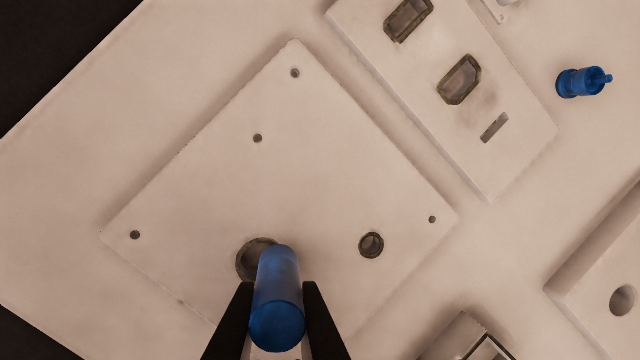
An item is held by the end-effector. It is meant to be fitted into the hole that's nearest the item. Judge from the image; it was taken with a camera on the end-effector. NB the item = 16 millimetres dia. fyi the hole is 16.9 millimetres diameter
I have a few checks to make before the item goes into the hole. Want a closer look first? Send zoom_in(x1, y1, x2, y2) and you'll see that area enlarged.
zoom_in(210, 190, 350, 330)
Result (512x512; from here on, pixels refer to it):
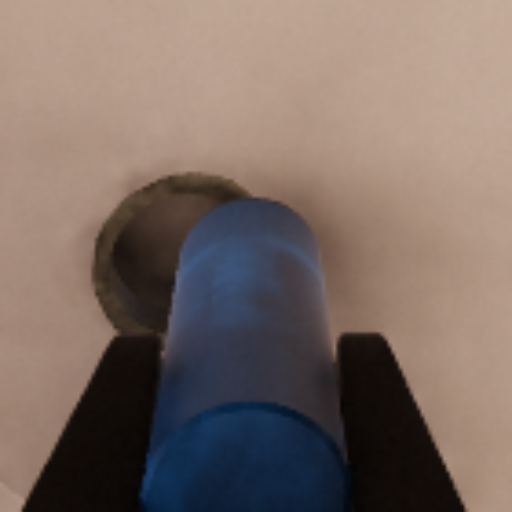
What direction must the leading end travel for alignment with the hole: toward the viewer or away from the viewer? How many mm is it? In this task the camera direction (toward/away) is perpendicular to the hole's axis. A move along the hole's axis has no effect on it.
Away, 1 mm
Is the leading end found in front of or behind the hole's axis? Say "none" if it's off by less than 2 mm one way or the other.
none
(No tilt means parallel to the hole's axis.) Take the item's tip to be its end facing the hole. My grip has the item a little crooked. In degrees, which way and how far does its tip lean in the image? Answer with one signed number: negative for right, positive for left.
-5°
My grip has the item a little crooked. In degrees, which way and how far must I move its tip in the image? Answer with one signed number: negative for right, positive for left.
5°
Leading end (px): [250, 263]
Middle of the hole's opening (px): [185, 265]
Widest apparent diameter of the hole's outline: 151 px
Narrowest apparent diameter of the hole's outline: 139 px
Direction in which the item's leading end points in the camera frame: [-0.11, -0.14, 0.98]
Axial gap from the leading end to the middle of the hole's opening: 5 mm
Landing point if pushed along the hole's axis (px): [246, 247]
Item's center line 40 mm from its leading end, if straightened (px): [294, 439]
